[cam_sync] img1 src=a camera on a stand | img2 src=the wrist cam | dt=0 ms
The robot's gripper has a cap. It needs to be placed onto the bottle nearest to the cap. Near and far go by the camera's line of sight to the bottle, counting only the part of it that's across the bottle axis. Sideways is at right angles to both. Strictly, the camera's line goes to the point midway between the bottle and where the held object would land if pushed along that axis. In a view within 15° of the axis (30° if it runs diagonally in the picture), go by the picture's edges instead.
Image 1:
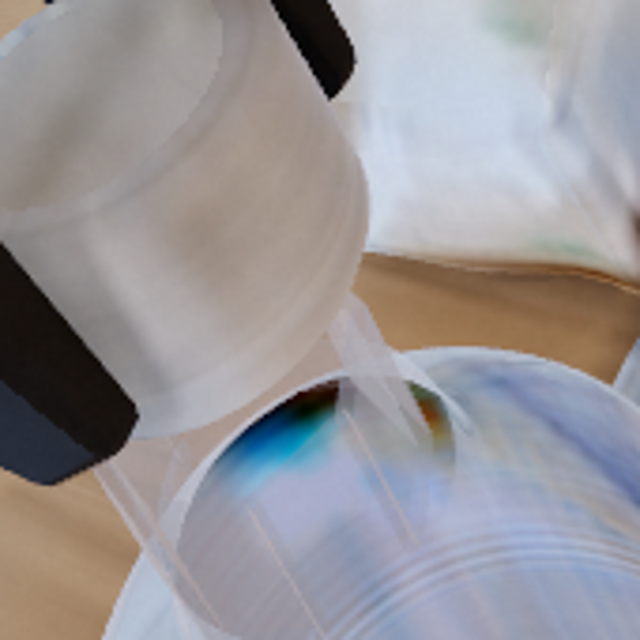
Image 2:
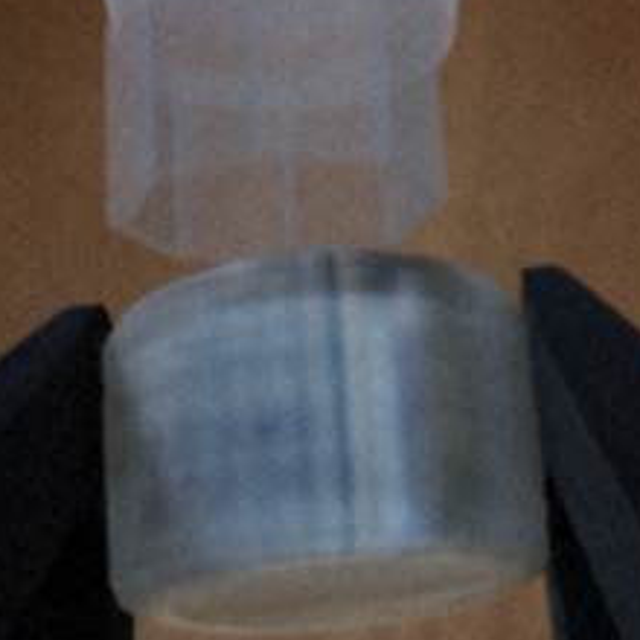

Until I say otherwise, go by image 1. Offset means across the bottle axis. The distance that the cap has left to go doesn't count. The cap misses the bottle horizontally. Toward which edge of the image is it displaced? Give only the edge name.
right
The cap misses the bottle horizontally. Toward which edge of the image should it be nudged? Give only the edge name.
left
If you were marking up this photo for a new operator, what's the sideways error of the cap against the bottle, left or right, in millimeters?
Right, 2 mm
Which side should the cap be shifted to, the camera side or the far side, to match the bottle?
The camera side, 1 mm.
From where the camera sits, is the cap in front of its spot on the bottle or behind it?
behind
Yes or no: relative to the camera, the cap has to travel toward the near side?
Yes
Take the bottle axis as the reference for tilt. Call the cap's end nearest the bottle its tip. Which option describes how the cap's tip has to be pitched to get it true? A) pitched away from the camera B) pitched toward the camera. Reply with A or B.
A
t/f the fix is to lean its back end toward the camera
true
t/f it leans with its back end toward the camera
false
